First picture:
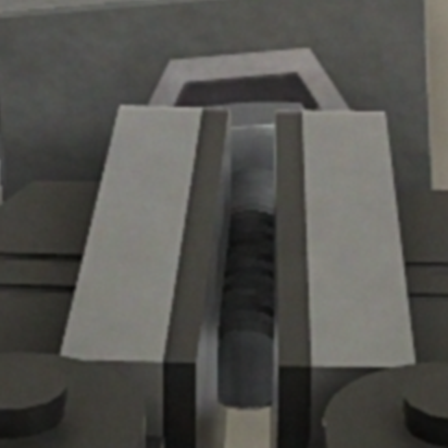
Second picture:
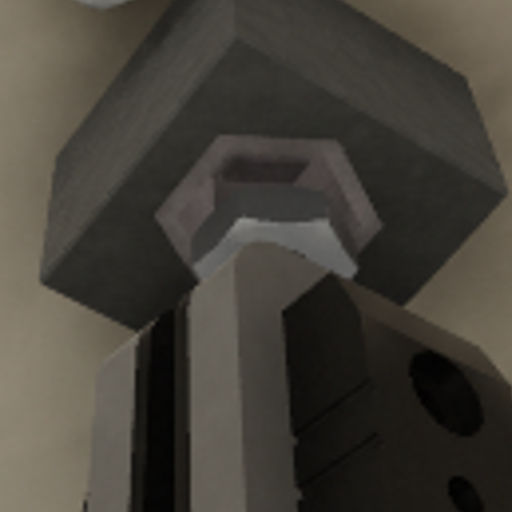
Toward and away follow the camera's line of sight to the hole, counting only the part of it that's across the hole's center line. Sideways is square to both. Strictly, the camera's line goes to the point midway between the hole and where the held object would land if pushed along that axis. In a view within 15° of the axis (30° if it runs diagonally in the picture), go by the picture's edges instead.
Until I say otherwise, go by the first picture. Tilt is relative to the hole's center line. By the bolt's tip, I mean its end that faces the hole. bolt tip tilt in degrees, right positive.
10.7

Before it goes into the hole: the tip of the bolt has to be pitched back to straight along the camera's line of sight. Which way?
Away from the lens
